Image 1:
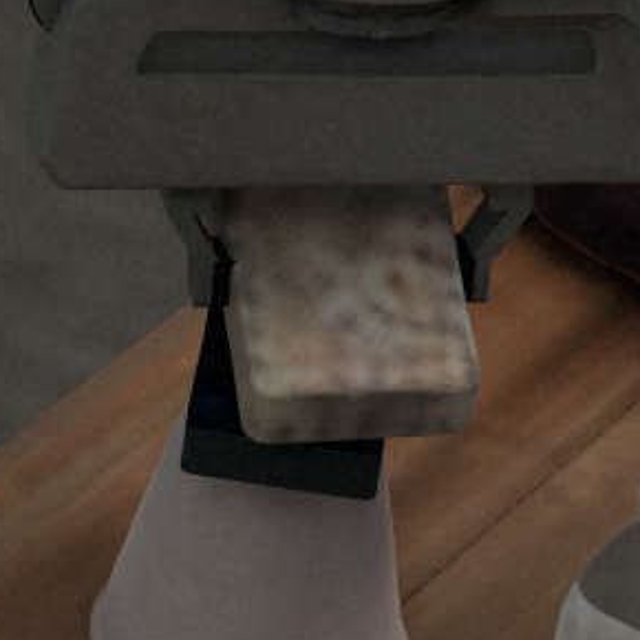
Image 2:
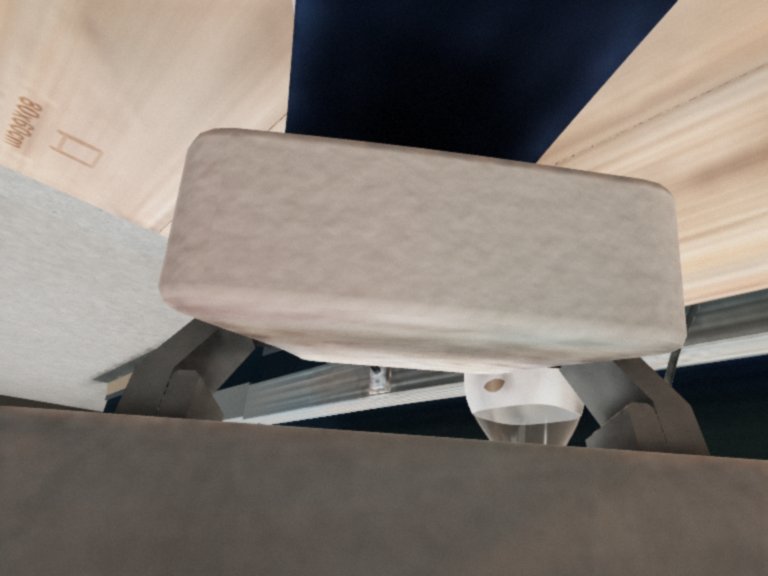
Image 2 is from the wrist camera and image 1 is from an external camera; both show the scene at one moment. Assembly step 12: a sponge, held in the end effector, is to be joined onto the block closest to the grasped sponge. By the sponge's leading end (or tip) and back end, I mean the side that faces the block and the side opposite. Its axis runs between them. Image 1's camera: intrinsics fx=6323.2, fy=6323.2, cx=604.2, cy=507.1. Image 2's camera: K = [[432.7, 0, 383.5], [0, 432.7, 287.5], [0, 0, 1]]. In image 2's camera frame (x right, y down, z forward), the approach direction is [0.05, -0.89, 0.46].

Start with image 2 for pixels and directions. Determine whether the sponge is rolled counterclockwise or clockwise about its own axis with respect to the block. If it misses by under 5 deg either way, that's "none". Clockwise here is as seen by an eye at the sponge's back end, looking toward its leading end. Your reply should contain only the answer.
Counterclockwise

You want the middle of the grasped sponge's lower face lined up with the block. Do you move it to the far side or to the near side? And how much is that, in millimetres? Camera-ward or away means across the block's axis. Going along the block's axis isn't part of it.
Near side, 17 mm

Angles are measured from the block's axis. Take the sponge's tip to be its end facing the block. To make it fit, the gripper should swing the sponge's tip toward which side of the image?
Left

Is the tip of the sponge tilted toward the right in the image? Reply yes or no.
yes

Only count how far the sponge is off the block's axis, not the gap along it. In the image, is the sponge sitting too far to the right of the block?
Yes

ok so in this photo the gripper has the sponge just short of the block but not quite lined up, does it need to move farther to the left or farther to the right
farther to the left

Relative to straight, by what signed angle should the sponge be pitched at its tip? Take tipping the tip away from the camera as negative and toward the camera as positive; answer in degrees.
-14°

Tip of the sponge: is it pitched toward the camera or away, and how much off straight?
Toward, 14°

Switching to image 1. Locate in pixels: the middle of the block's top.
(301, 300)

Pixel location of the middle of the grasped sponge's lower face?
(333, 294)

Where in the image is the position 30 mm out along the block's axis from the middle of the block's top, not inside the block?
(312, 226)

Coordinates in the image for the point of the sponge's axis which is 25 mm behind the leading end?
(344, 245)

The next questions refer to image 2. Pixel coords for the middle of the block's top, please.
(401, 170)

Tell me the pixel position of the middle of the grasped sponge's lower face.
(416, 261)

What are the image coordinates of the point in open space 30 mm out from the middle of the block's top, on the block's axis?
(396, 275)

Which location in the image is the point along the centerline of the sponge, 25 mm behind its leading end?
(411, 355)

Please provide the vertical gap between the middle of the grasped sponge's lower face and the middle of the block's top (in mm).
16 mm

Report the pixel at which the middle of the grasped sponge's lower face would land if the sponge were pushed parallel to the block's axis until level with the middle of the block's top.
(417, 213)

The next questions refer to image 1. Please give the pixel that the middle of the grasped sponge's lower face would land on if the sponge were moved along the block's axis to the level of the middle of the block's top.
(328, 333)
